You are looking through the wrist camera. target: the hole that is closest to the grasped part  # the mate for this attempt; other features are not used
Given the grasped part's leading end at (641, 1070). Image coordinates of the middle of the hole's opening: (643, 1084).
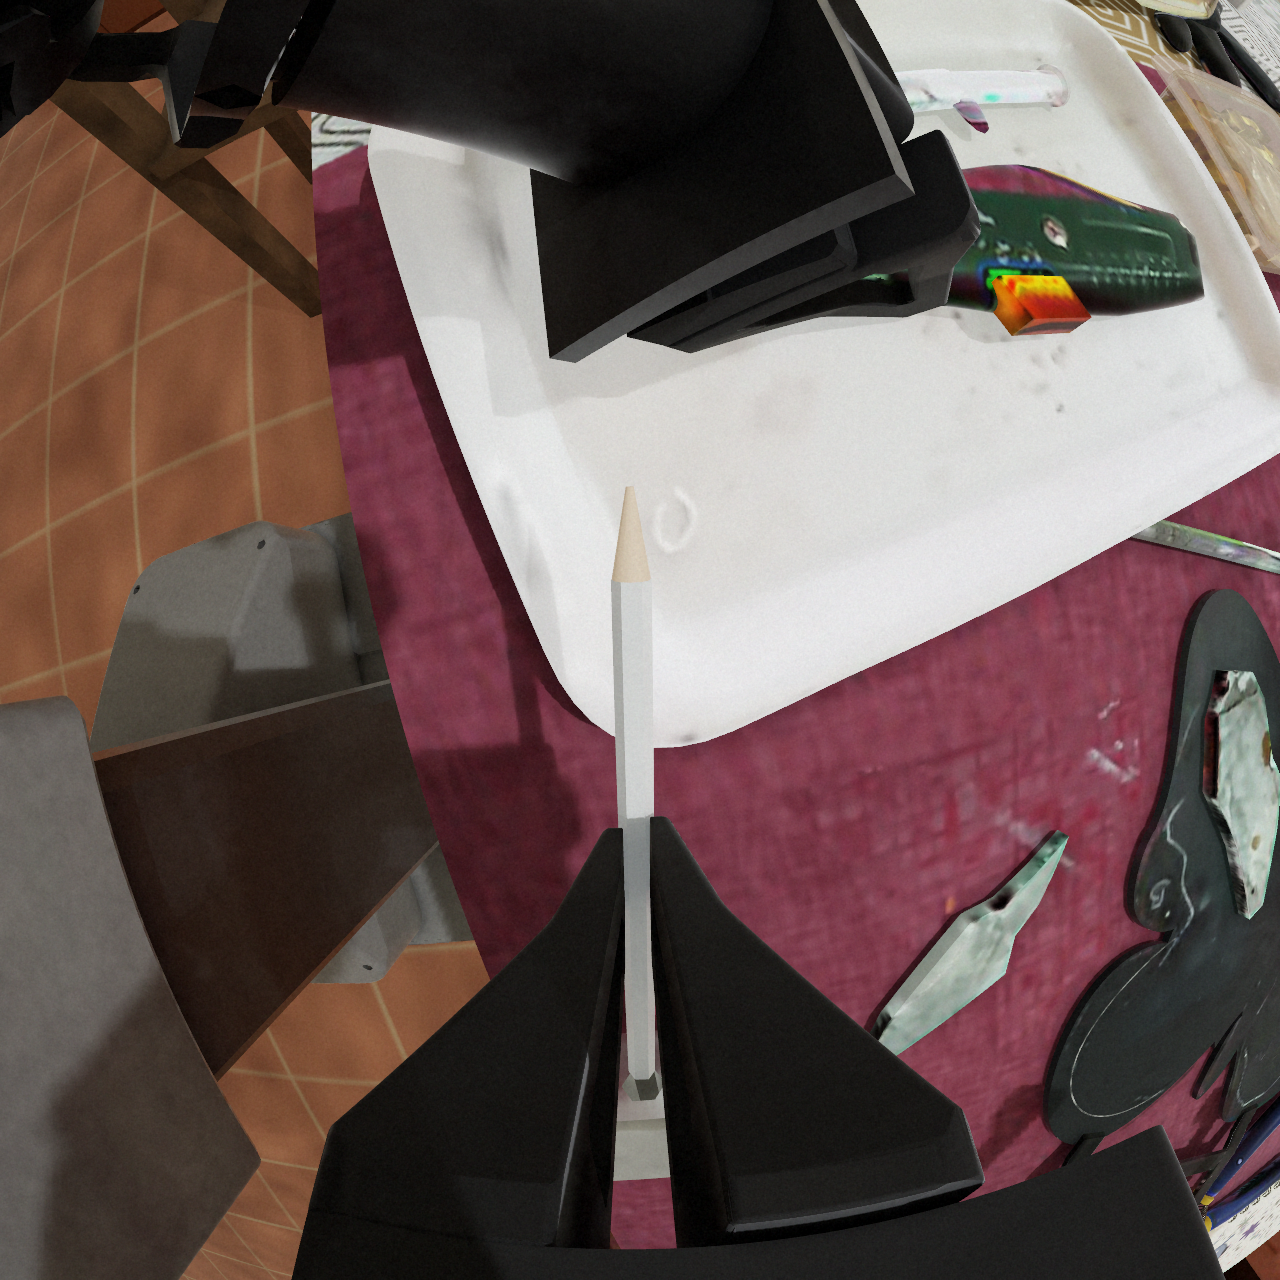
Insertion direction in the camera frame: [0.13, 0.95, 0.27]
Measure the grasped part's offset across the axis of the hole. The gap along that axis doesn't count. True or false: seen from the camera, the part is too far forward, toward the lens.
False
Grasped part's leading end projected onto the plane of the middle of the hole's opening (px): (642, 1074)
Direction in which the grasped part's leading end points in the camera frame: [0.02, 0.97, 0.26]
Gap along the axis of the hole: 1.7 mm
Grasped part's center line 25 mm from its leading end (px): (640, 1004)
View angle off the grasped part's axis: 36°
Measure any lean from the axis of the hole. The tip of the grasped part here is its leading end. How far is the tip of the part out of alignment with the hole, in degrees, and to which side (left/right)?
7 degrees, left
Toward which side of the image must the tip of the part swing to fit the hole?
Right
